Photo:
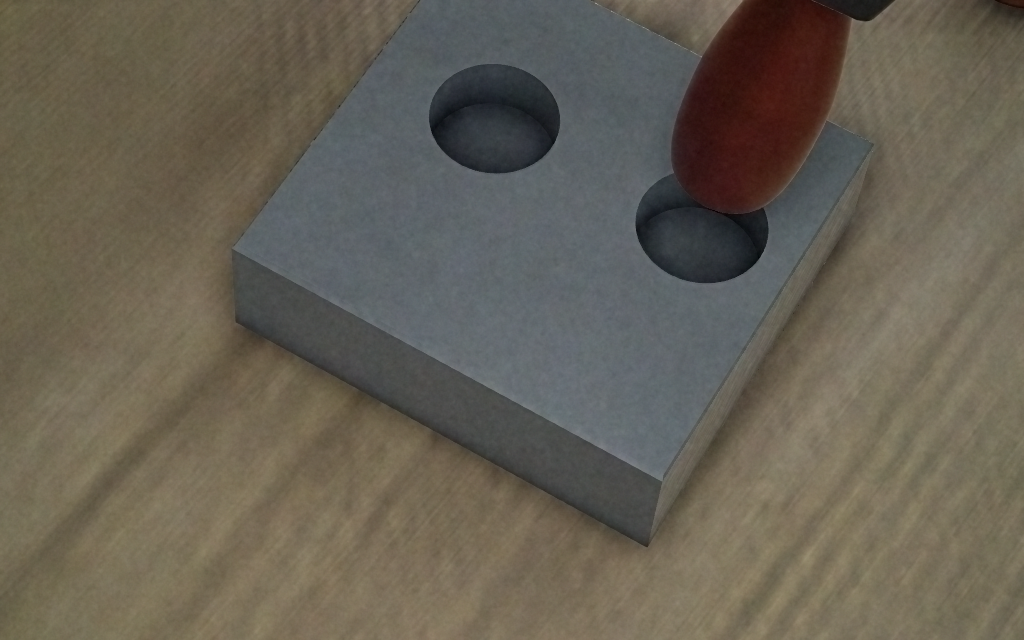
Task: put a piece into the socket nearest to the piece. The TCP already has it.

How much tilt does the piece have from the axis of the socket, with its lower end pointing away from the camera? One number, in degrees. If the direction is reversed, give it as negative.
1
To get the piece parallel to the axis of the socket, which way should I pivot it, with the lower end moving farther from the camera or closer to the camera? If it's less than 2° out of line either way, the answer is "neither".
neither
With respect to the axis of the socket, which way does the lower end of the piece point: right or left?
left
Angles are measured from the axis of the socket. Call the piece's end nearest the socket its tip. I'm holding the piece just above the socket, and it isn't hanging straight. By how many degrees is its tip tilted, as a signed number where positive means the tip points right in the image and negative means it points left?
-7°
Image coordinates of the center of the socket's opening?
(702, 225)
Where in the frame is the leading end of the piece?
(726, 164)
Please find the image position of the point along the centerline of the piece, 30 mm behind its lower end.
(783, 49)
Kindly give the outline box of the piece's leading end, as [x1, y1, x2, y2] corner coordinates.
[668, 113, 784, 217]
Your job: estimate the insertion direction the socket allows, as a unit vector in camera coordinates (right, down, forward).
[-0.06, 0.50, 0.87]
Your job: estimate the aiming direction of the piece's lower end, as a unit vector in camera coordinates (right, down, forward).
[-0.18, 0.46, 0.87]
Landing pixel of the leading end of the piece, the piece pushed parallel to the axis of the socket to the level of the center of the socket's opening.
(712, 230)
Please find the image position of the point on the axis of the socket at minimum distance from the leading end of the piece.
(716, 160)
